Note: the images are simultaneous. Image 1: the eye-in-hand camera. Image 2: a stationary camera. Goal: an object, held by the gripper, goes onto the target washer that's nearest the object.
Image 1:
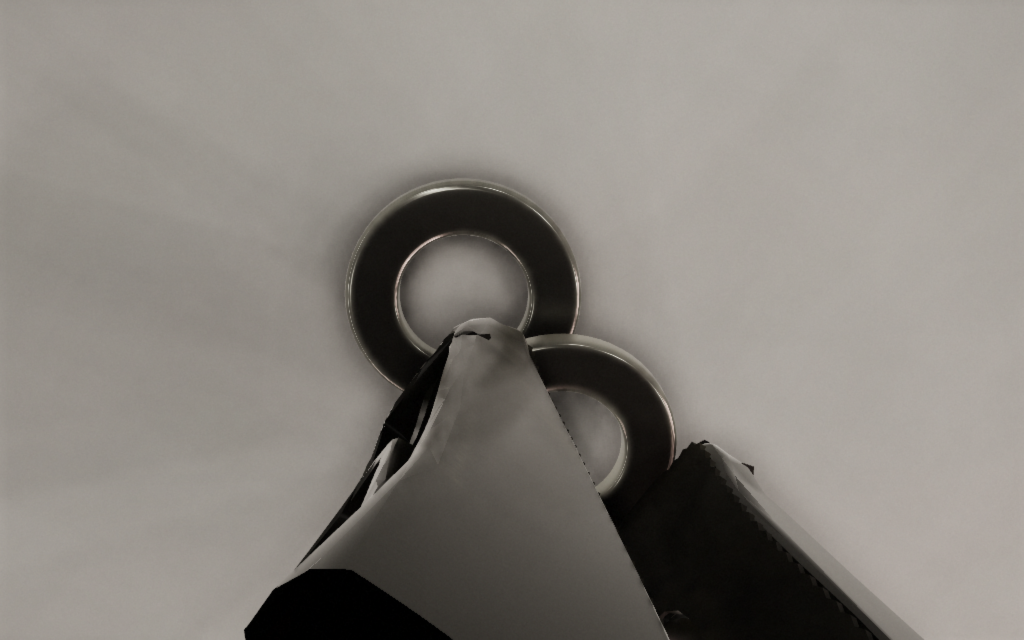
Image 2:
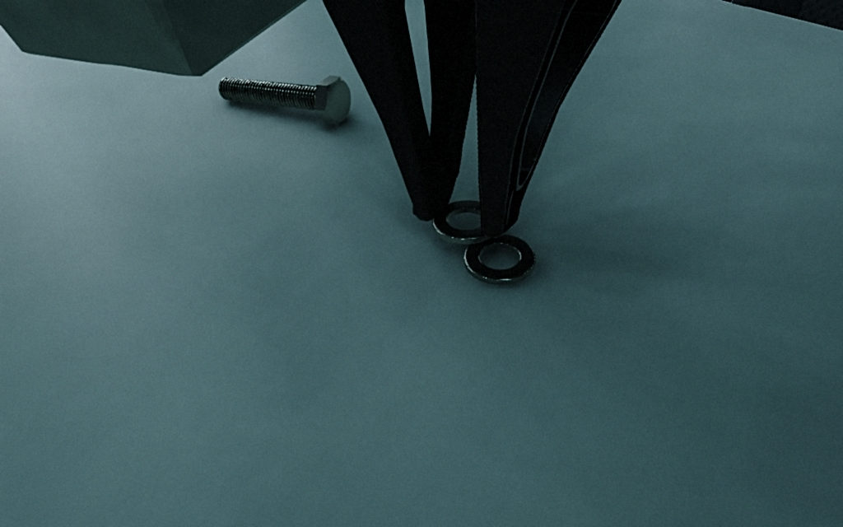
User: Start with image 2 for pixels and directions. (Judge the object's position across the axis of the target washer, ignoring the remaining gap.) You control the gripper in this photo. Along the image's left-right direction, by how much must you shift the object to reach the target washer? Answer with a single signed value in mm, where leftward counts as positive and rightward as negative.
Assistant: -9.3 mm

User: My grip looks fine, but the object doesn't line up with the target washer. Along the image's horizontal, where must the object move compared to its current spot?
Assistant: To the right of it.

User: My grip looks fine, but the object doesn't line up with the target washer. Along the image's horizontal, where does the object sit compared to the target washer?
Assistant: To the left of it.

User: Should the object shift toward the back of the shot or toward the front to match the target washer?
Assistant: Toward the front

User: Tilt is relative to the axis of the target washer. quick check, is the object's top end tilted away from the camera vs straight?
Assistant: yes

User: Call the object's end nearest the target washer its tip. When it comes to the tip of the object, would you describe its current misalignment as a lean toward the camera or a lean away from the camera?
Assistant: Toward

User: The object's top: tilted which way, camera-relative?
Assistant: Away from the camera.
